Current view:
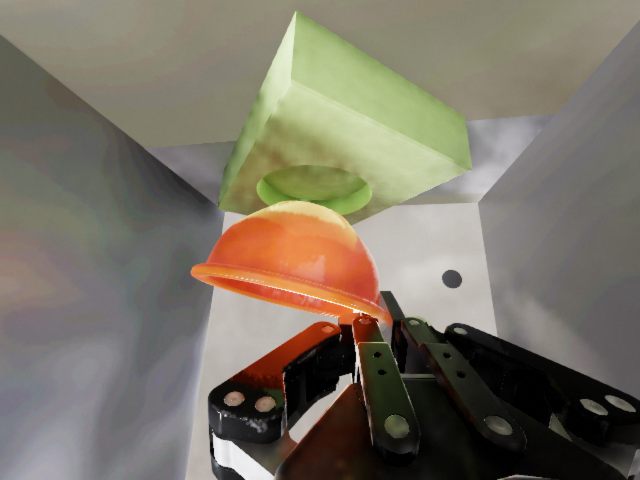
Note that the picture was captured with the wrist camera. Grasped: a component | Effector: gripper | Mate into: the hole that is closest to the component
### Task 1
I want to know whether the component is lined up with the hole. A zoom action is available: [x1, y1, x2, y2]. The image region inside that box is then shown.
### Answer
[140, 70, 410, 340]
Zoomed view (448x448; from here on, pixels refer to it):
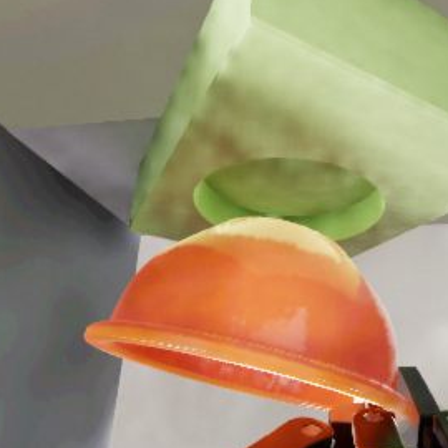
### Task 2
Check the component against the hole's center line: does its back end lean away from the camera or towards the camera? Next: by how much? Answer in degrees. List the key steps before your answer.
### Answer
If it were straight, the component would be seen about 69° from end-on
It's seen about 68° from end-on
Its back end leans 69 - 68 = 1° towards the camera, so its leading end points away from the camera
Final answer: Towards, 1°
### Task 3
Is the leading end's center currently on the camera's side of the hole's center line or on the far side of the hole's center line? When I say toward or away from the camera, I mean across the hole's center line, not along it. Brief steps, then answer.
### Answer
Leading end at [283, 248], hole at [289, 209]
Gap along the axis ≈ 23.6 mm
Pushed straight in, it lands at [286, 192]
Its miss has a component of 17.1 px towards the camera
Scale that way ≈ 1.12 px/mm
Offset = 17.1 / 1.12 = 15.3 mm
Final answer: Camera's side
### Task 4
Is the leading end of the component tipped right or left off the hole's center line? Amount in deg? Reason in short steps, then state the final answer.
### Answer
Leading end at [283, 248]
50 mm back along its center line: [249, 378]
If it were straight, that would be at [276, 382]
The difference has a component of 27.1 px left
At about 2.89 px/mm, that's 27.1 / 2.89 = 9.4 mm
Its back end leans asin(9.4 / 50) = 11° that way, so its leading end points right
Final answer: Right, 11°
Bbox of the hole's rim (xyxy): [193, 157, 384, 244]
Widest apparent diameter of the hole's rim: 191 px
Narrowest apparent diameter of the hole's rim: 86 px
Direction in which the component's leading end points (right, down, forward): [0.22, -0.92, 0.32]
